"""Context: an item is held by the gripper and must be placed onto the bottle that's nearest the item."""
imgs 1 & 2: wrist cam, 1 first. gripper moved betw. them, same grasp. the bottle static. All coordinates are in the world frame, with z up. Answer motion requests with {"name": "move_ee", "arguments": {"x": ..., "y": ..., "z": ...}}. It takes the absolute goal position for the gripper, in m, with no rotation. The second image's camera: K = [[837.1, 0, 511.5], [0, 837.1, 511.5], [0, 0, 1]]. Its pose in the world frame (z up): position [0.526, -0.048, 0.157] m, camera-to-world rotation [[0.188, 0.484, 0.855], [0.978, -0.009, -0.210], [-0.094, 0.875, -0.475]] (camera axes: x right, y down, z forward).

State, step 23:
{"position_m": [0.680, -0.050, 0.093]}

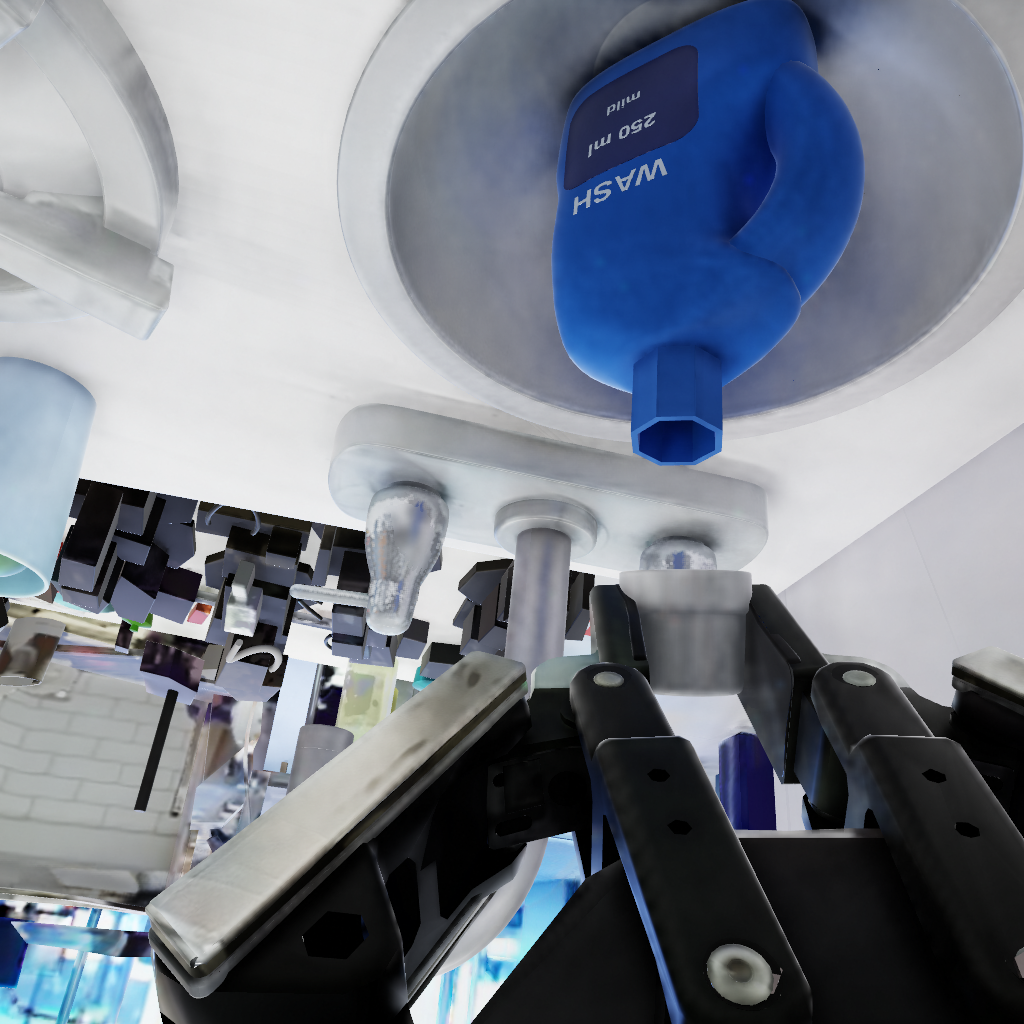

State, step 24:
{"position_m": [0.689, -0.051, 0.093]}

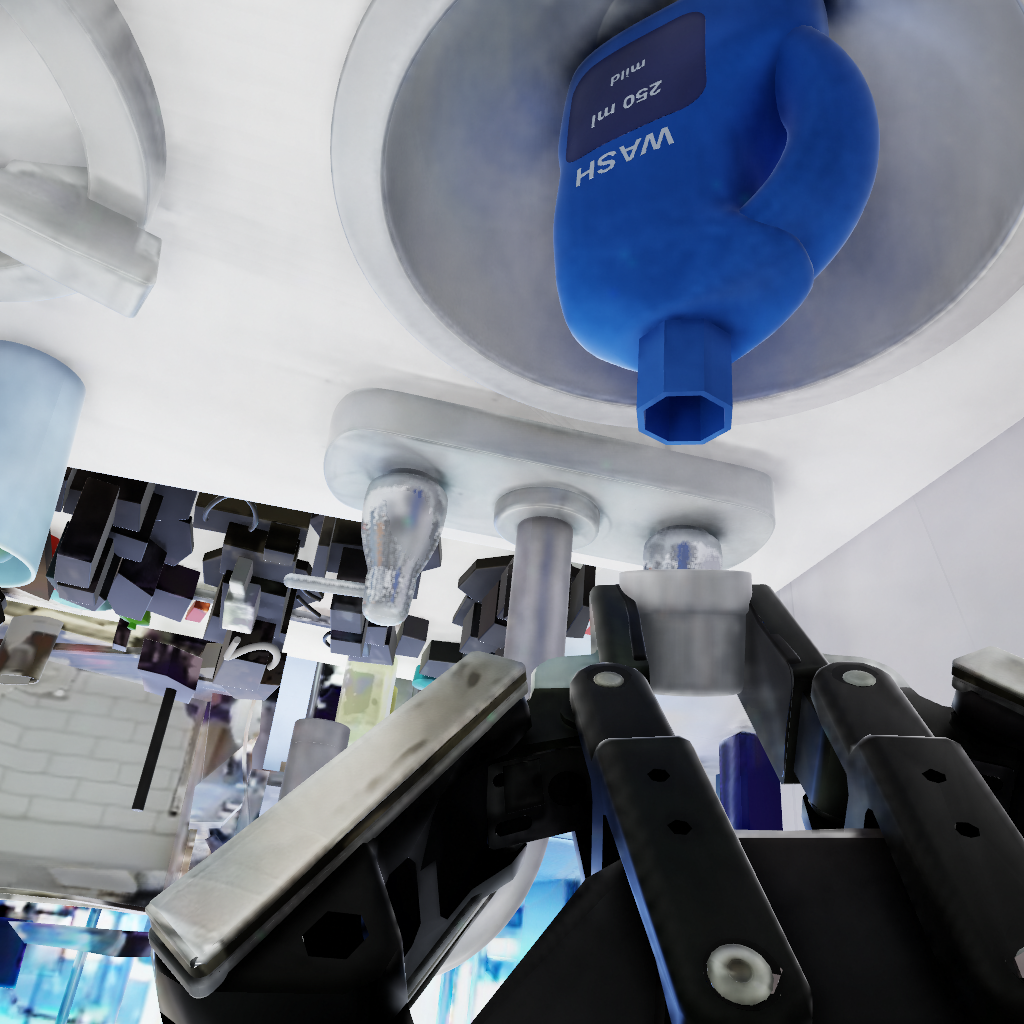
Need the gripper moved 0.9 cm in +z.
{"name": "move_ee", "arguments": {"x": 0.689, "y": -0.051, "z": 0.102}}
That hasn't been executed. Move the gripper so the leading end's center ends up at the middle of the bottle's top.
{"name": "move_ee", "arguments": {"x": 0.680, "y": -0.051, "z": 0.063}}
